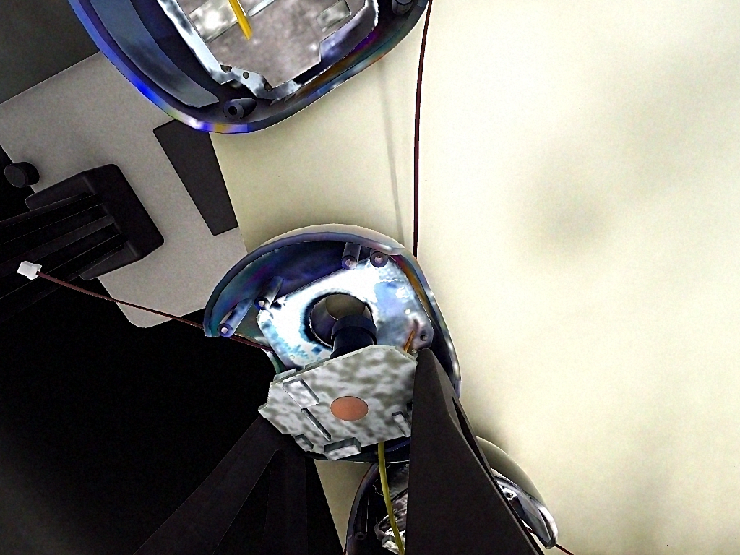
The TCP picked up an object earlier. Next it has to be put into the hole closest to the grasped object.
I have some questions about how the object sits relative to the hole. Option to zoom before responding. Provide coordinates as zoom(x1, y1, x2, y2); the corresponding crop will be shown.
zoom(280, 270, 470, 460)
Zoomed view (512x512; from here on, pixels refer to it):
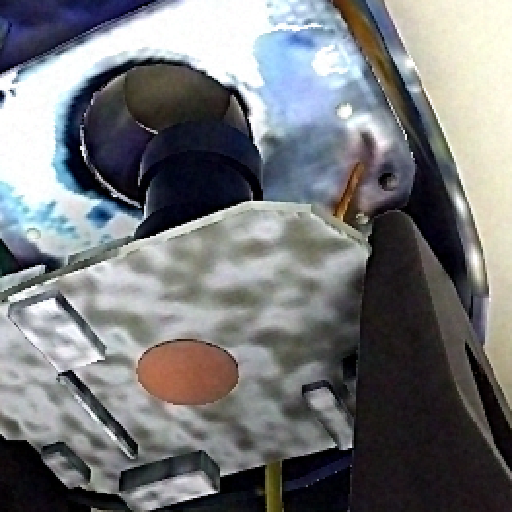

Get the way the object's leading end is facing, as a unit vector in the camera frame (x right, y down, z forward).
[0.02, -0.57, 0.82]

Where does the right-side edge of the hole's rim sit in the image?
[252, 156]

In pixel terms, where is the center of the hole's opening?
[166, 142]

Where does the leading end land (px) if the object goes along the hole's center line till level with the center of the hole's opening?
[205, 143]

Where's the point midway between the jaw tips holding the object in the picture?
[203, 313]

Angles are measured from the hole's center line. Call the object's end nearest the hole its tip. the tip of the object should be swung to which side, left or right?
right

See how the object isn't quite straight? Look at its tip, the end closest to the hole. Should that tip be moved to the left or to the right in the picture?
Right

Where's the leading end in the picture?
[202, 163]

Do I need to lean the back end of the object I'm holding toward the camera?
Yes.

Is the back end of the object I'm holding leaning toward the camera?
No.
